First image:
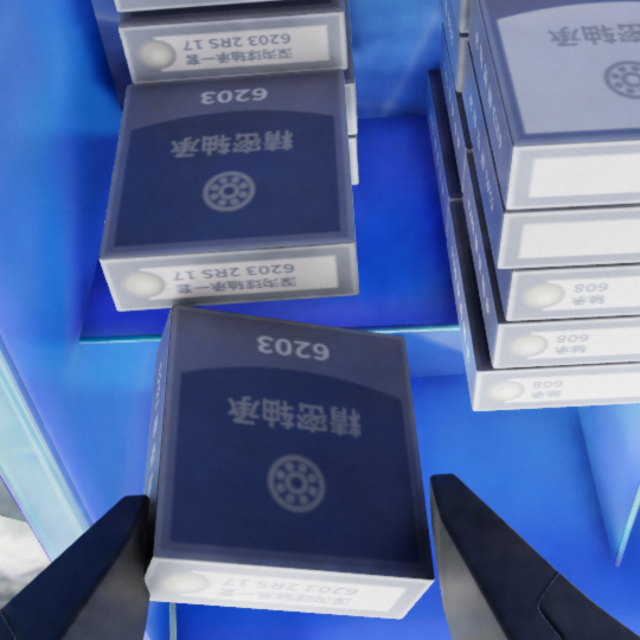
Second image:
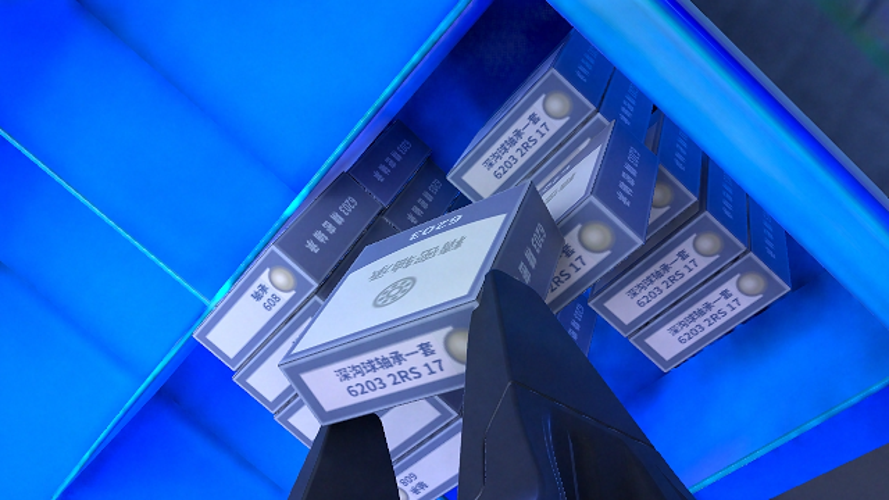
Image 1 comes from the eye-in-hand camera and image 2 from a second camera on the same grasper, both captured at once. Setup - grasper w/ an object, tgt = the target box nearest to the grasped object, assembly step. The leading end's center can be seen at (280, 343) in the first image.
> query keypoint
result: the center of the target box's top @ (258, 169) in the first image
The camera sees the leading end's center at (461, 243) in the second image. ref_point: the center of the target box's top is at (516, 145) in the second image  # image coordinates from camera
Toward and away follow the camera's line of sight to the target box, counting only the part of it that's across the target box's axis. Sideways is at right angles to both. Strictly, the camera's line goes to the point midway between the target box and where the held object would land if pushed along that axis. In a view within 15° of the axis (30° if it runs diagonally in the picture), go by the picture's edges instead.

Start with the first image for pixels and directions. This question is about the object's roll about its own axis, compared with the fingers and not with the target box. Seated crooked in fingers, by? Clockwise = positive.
+19.9°

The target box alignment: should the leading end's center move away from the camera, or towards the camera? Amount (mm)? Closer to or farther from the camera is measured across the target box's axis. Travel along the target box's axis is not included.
2.0 mm away

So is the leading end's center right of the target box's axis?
Yes

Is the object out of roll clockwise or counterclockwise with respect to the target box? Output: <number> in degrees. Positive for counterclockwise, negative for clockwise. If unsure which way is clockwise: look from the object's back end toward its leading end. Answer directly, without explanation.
-20.2

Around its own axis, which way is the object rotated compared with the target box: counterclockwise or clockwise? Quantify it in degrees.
20.2° clockwise

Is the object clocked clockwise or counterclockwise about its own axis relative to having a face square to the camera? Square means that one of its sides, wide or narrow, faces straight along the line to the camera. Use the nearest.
Clockwise
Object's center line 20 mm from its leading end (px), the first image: (282, 440)
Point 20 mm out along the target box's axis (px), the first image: (257, 238)
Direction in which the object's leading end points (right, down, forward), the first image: [-0.04, -0.66, 0.75]
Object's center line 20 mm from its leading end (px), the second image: (434, 292)
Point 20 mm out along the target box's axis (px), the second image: (499, 175)
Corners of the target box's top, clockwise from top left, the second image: (551, 64), (599, 109), (485, 216), (443, 177)
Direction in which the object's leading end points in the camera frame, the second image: [0.29, -0.50, 0.82]
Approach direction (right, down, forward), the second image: [0.29, -0.48, 0.82]
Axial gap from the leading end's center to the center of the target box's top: 47.0 mm
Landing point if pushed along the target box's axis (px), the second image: (508, 161)
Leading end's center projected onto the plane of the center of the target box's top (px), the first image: (280, 163)
